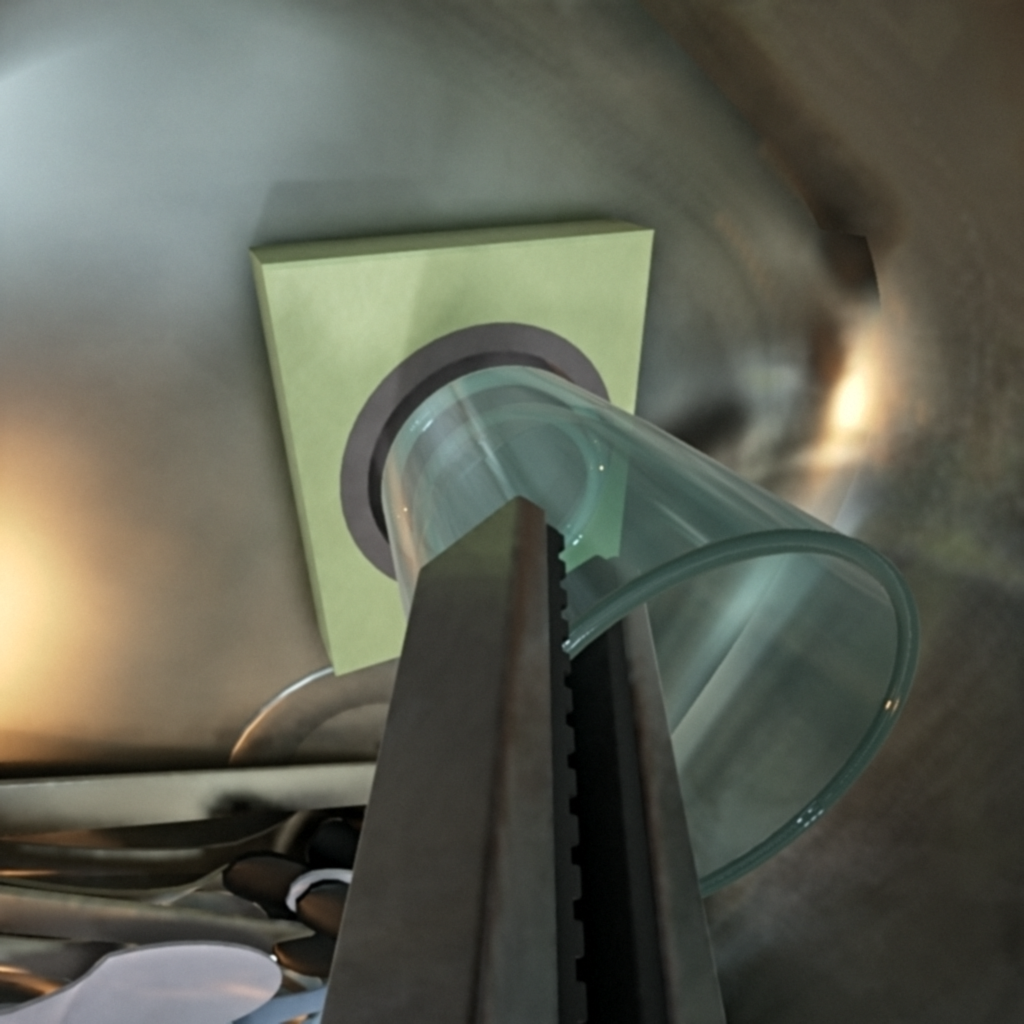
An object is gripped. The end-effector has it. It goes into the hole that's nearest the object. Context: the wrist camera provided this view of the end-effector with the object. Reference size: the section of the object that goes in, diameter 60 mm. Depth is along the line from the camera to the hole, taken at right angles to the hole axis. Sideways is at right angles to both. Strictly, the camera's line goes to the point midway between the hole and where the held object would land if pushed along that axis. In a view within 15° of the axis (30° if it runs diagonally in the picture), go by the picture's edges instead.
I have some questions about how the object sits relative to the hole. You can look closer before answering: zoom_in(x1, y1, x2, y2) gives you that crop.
zoom_in(280, 270, 900, 890)
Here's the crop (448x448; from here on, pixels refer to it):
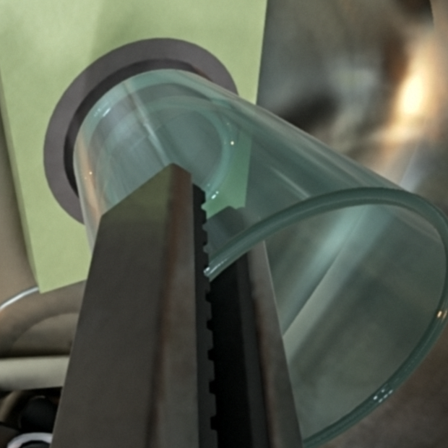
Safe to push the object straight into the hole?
No. Tilt the object's back end 3 deg to the right and 5 deg further from the camera, pivoting on its leading end. Then guide it straight in.
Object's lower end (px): (157, 150)
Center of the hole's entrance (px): (150, 144)
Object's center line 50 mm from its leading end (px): (218, 232)
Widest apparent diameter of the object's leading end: 168 px
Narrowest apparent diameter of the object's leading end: 142 px
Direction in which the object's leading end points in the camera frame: [-0.34, -0.47, 0.81]
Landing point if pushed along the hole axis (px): (151, 144)
